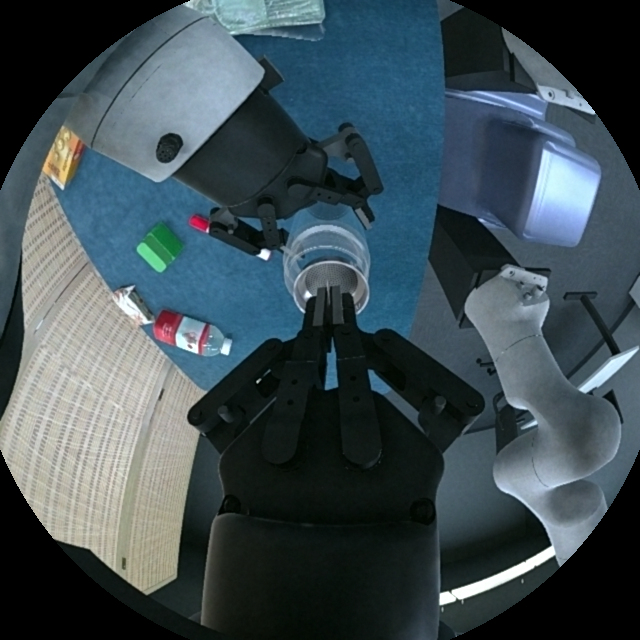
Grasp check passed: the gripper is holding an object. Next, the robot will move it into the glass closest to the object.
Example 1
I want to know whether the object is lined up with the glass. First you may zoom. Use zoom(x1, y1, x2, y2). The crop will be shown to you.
zoom(260, 190, 420, 350)
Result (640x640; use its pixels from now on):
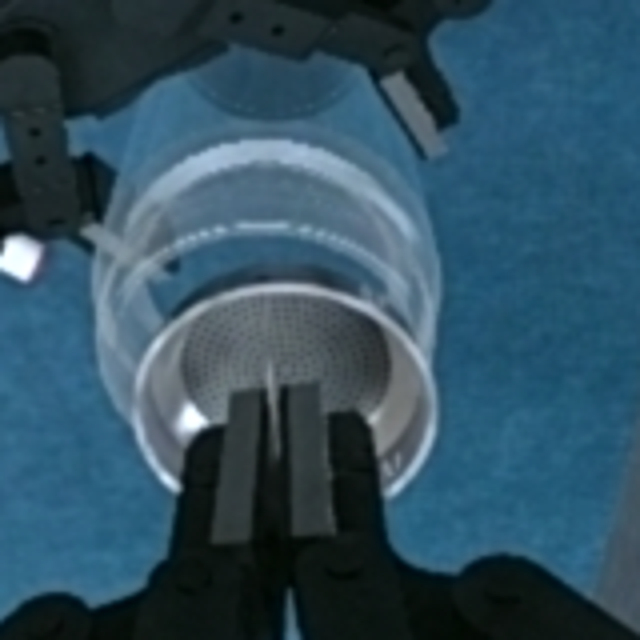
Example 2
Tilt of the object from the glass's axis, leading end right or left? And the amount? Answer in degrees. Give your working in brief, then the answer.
Leading end at (285, 369)
10 mm back along its center line: (284, 402)
If it were straight, that would be at (285, 407)
The difference has a component of 0.9 px left
At about 5.89 px/mm, that's 0.9 / 5.89 = 0.2 mm
Its back end leans asin(0.2 / 10) = 1° that way, so its leading end points right
So: 1° right
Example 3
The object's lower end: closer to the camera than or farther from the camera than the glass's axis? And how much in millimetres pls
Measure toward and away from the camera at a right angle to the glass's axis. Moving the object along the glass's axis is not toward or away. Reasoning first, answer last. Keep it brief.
Leading end at (285, 369), glass at (264, 364)
Gap along the axis ≈ 4.1 mm
Pushed straight in, it lands at (285, 355)
Its miss has a component of 9.6 px closer to the camera
Scale that way ≈ 4.25 px/mm
Offset = 9.6 / 4.25 = 2.3 mm
So: 2.3 mm closer
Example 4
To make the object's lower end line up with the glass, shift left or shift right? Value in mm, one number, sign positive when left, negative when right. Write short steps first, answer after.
Leading end at (285, 369), glass at (264, 364)
Gap along the axis ≈ 4.1 mm
Pushed straight in, it lands at (285, 355)
Its miss has a component of 21.1 px right
Scale that way ≈ 5.51 px/mm
Offset = 21.1 / 5.51 = 3.8 mm
So: 3.8
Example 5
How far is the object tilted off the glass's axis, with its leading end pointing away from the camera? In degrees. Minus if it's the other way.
6
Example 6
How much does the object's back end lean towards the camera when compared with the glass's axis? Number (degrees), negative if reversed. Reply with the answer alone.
6
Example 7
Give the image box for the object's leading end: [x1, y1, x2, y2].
[168, 265, 403, 460]
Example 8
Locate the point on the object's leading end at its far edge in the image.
(283, 460)
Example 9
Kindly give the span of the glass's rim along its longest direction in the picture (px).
303
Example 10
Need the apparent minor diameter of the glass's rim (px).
230
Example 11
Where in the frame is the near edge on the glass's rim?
(265, 235)
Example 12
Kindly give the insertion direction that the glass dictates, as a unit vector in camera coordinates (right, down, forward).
[0.04, -0.75, 0.66]
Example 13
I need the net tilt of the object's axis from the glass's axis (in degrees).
6
